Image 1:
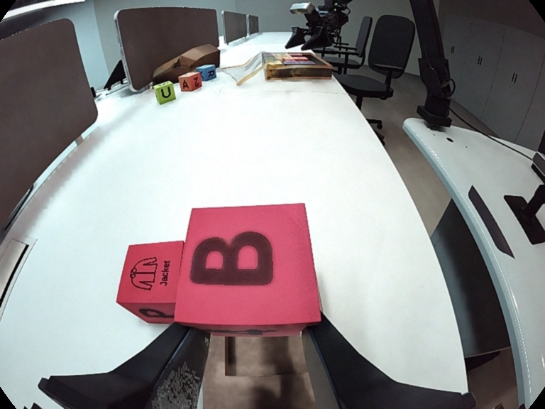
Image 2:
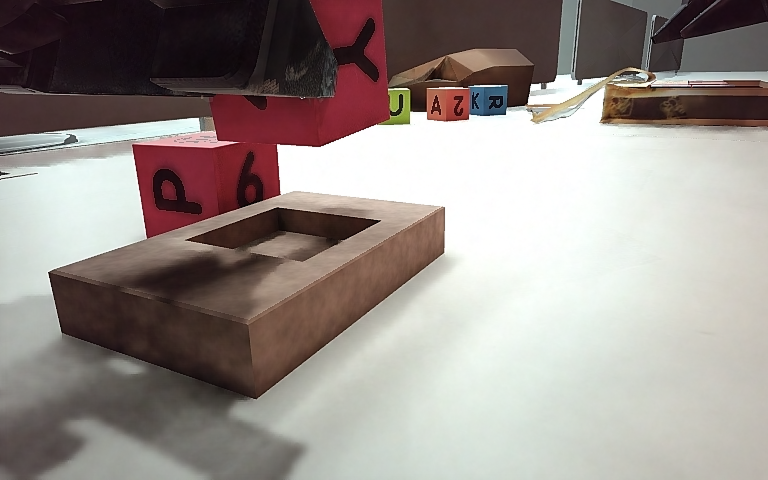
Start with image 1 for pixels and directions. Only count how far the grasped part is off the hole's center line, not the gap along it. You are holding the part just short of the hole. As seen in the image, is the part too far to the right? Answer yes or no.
No

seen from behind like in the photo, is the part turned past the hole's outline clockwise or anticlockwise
clockwise

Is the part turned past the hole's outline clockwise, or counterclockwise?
clockwise

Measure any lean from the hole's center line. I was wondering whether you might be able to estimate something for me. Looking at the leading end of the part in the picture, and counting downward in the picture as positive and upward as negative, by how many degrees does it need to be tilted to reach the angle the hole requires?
+6°

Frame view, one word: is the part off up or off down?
up

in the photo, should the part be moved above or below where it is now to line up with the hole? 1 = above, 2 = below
2

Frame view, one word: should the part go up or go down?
down
